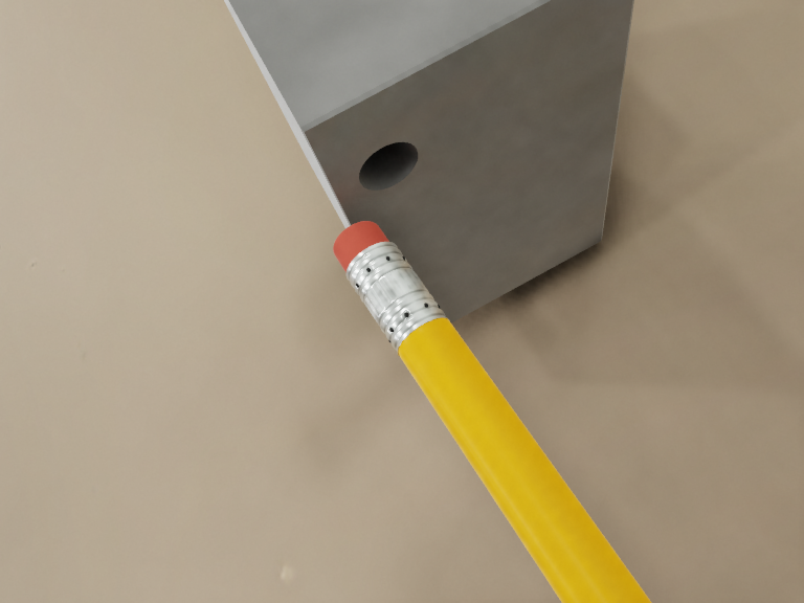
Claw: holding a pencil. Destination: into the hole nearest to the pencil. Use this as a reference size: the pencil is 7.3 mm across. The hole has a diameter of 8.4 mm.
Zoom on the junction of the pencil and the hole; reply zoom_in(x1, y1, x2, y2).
zoom_in(200, 100, 630, 530)
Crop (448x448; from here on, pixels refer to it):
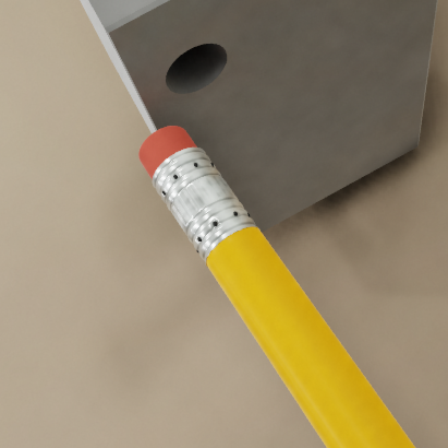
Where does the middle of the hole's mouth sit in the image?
(196, 69)
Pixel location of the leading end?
(160, 142)
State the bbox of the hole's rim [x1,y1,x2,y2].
[165, 43, 227, 93]
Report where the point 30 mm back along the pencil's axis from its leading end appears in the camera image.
(299, 346)
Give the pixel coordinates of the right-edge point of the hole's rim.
(226, 51)
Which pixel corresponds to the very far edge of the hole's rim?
(205, 86)
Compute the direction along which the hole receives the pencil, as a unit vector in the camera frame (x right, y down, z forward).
[-0.44, -0.78, 0.43]
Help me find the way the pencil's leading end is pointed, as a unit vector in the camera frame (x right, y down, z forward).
[-0.51, -0.74, 0.43]
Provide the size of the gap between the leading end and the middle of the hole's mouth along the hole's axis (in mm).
6.3 mm
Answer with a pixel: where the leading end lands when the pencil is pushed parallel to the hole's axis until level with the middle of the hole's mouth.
(139, 104)
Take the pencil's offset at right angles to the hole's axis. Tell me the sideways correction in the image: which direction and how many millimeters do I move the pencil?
Right, 8.3 mm
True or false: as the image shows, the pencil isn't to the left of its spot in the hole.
False
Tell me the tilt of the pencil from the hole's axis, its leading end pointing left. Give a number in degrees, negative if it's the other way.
5
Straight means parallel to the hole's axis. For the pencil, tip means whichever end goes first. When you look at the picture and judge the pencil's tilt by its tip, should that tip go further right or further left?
The tip should go further right.
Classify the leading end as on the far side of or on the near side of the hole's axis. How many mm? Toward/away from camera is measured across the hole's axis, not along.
Far side, 0.3 mm
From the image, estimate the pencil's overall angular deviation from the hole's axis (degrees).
5 degrees
